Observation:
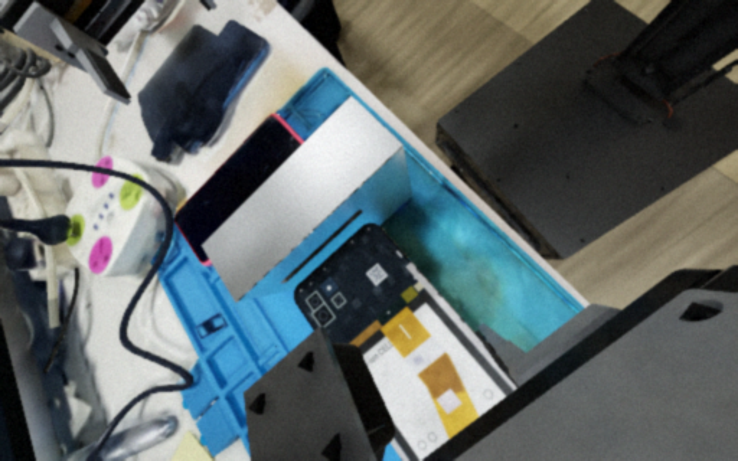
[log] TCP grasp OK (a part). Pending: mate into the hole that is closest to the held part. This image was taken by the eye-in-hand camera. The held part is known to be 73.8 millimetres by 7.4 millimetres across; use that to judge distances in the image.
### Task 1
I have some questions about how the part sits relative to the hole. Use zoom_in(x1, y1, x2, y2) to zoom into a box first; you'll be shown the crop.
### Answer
zoom_in(150, 71, 540, 461)
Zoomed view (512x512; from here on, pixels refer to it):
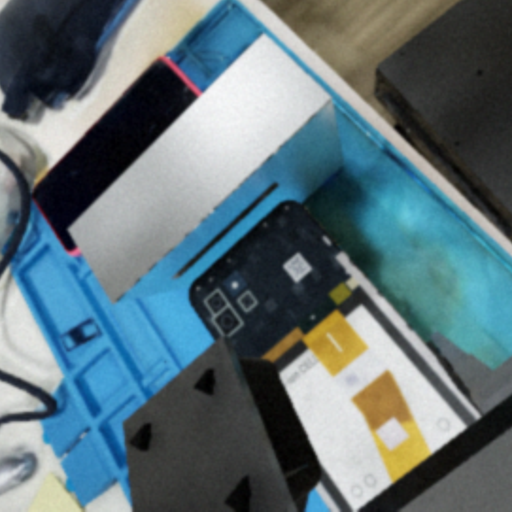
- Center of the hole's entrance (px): (224, 232)
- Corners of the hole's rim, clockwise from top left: (169, 279), (275, 181), (279, 184), (179, 277)
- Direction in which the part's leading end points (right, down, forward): [-0.63, -0.73, 0.25]
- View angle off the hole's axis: 71°
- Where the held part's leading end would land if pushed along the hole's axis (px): (225, 227)
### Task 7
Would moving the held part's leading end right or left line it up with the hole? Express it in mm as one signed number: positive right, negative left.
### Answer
-1.6
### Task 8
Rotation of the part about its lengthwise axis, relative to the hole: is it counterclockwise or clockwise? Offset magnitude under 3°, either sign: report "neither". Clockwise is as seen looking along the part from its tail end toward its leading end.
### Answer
neither
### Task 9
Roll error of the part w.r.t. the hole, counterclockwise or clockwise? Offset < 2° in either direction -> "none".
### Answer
none
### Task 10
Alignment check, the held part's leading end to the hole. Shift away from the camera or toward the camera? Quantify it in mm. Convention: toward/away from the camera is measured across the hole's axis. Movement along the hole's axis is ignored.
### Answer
Hard to tell from this view: probably between 4.0 mm toward and 9.0 mm away. I'd look again from closer, or from another side.
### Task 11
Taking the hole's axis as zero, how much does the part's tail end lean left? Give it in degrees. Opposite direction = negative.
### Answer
0
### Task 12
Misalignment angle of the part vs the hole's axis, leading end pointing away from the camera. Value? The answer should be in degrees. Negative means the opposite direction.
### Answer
0
